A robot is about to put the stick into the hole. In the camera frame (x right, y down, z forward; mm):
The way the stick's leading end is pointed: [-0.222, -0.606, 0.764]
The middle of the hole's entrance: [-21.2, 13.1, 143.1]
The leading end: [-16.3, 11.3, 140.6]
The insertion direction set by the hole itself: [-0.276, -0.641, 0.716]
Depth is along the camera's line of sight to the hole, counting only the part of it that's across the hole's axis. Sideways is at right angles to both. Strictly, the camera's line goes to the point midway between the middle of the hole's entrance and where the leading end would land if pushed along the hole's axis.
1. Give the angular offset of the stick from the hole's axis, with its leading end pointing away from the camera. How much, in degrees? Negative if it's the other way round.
4
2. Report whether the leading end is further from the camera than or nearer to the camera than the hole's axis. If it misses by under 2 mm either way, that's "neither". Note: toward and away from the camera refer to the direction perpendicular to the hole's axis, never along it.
Nearer
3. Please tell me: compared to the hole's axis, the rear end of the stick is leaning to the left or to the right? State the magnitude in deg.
Left, 3 deg
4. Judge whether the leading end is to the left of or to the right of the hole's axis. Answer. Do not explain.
Right
